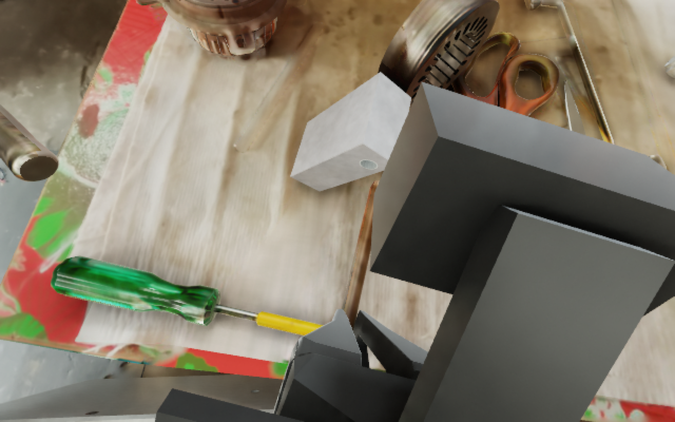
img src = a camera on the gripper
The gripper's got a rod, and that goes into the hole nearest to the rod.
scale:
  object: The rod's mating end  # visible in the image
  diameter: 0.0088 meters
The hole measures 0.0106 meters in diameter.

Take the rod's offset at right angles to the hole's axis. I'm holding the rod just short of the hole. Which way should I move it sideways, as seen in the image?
Left.
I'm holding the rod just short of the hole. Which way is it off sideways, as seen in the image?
Right.
